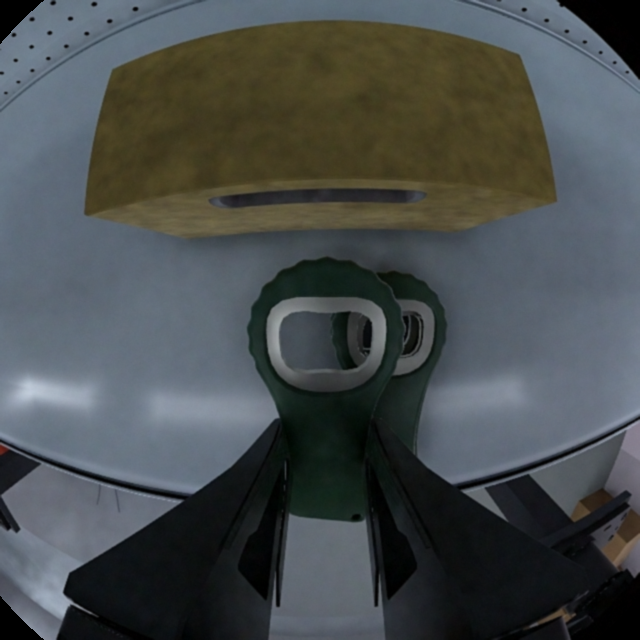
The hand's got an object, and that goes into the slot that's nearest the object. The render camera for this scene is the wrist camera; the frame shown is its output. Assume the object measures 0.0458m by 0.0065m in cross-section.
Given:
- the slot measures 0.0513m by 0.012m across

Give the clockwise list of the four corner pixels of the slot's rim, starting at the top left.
[213, 197], [420, 191], [407, 203], [228, 208]
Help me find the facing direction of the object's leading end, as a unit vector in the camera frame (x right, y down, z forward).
[-0.03, -0.96, -0.28]
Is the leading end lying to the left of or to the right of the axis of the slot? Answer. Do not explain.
right
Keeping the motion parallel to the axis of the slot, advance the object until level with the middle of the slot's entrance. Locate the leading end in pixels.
[323, 199]
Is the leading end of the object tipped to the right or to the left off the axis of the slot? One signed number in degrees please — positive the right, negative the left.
0
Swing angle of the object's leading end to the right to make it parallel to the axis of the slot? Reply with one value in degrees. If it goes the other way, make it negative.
0
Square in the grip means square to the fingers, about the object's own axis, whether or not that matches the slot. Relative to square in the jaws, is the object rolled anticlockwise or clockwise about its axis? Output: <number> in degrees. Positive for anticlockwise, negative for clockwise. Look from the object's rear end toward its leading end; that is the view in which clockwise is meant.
0
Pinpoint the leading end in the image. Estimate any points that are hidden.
[325, 256]
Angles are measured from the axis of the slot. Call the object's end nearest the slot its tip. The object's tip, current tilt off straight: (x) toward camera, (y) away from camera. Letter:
x
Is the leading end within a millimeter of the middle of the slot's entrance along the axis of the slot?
no
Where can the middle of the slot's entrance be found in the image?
[317, 196]
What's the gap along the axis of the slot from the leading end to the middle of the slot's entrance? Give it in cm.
1.57 cm
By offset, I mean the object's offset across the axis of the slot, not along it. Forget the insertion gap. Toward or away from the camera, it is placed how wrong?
Too far away from the camera
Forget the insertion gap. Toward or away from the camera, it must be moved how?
Toward the camera
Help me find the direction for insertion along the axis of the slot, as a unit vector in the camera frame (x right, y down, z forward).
[-0.02, -0.99, -0.15]
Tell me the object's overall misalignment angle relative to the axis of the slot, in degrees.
8°
